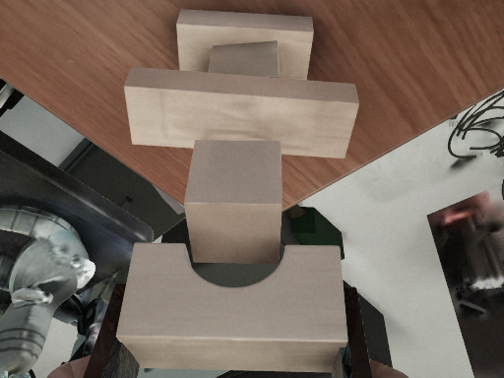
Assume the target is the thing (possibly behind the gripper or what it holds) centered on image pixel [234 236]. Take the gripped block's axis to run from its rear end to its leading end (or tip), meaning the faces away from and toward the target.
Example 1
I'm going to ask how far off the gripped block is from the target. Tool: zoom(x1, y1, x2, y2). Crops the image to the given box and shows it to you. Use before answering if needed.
zoom(90, 88, 380, 378)
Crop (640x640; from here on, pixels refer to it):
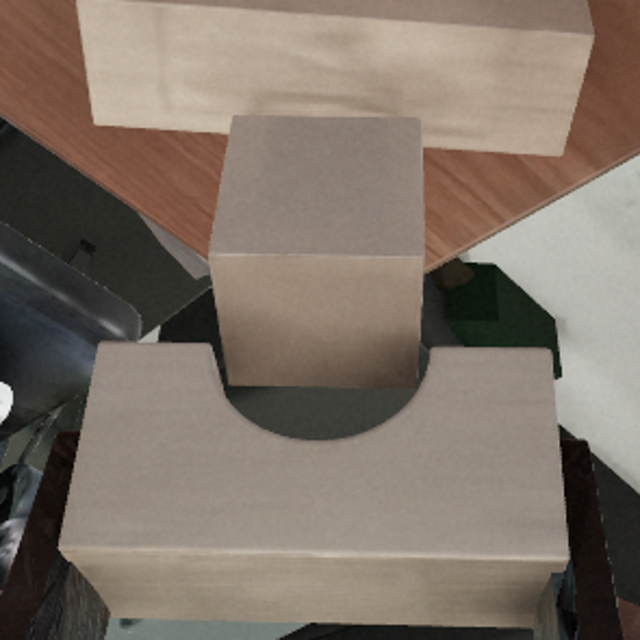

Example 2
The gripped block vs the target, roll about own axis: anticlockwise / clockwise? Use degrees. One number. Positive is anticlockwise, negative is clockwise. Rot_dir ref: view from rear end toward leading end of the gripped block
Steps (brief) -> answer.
Across its leading end, its midline runs from (119, 388) to (540, 395)
Matched to the target, that would run from (118, 387) to (540, 397)
So it's rolled about 1° anticlockwise
Answer: 1

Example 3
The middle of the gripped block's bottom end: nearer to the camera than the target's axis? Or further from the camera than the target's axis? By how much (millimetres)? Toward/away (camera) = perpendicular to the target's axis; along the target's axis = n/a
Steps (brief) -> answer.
Leading end at (328, 392), target at (319, 328)
Gap along the axis ≈ 5.1 mm
Pushed straight on, it lands at (329, 363)
Its miss has a component of 34.8 px further from the camera
Scale that way ≈ 4.25 px/mm
Offset = 34.8 / 4.25 = 8.2 mm
Answer: 8.2 mm further

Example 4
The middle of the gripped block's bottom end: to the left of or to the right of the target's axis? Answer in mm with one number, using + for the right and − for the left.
1.9

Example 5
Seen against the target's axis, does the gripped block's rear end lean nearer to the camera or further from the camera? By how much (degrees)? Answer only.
9° further

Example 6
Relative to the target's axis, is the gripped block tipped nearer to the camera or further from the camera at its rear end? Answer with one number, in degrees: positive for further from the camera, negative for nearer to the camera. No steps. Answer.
9

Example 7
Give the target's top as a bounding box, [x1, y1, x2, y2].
[204, 253, 426, 392]

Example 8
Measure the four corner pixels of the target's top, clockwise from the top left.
(204, 253), (426, 257), (418, 392), (226, 388)

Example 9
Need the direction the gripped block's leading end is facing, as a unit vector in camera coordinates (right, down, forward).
[0.03, -0.81, 0.58]

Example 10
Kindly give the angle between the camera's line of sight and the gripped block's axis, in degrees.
64

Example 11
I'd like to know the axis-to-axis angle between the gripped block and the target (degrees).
9
